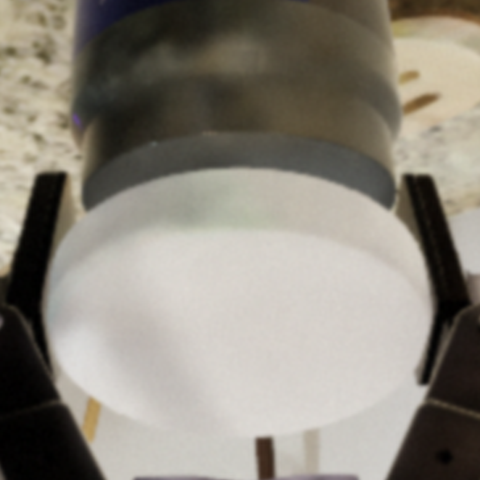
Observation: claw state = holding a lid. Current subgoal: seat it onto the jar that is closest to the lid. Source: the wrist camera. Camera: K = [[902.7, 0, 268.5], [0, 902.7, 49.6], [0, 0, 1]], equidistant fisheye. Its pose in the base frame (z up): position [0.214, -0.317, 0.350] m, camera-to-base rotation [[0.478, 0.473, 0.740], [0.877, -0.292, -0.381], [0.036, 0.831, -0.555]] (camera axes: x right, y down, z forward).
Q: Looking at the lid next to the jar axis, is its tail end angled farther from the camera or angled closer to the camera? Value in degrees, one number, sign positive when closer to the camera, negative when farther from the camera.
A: 18
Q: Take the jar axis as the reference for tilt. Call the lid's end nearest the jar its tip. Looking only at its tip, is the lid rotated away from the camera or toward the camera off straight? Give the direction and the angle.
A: Away from the camera, 18°
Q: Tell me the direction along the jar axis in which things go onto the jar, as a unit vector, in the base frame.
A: [0.00, 0.00, -1.00]
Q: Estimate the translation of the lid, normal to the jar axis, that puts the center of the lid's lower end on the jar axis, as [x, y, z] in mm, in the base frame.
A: [0.6, 0.4, 0.0]
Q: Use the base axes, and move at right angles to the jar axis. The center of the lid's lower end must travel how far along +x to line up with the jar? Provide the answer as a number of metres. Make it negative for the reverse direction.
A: 0.0006
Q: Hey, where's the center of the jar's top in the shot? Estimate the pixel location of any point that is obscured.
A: (240, 208)
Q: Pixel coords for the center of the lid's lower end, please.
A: (238, 297)
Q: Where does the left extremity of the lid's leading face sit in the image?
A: (51, 297)
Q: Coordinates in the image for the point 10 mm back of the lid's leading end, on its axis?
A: (239, 345)
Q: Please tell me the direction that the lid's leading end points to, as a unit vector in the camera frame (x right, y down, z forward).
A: [-0.03, -0.62, 0.78]
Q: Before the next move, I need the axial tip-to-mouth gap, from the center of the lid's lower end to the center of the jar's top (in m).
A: 0.0172 m
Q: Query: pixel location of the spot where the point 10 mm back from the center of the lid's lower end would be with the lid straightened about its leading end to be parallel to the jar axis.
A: (240, 352)
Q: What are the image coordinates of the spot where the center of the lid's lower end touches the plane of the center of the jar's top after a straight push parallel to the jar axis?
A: (236, 208)
